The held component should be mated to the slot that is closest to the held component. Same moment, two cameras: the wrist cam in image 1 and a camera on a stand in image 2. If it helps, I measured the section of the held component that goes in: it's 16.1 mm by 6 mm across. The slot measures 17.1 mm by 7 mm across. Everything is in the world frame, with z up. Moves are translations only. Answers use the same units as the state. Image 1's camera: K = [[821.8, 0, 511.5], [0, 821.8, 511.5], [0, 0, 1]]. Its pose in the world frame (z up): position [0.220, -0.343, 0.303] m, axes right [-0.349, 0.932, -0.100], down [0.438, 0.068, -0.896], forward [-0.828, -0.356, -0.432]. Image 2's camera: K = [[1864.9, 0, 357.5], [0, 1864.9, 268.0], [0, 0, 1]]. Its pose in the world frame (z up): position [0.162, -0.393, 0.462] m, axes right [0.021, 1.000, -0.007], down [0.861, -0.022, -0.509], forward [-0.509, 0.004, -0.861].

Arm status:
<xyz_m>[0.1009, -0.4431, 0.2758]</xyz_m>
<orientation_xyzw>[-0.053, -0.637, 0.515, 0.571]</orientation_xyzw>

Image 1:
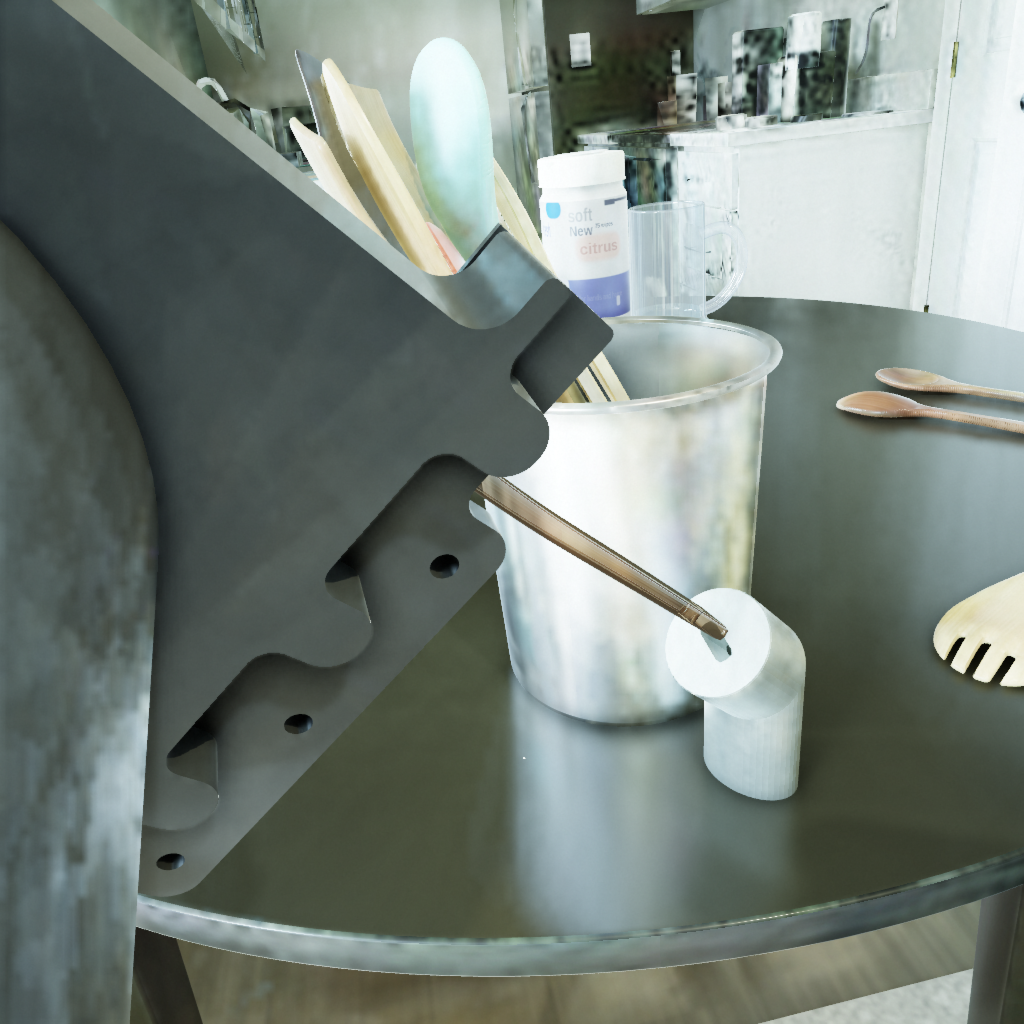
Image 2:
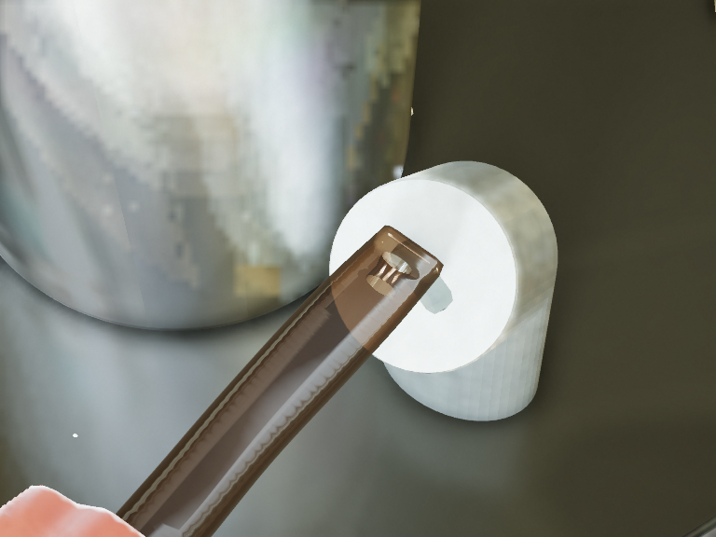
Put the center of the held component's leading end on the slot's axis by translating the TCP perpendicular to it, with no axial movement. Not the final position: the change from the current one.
[0.0047, 0.0014, -0.0033]
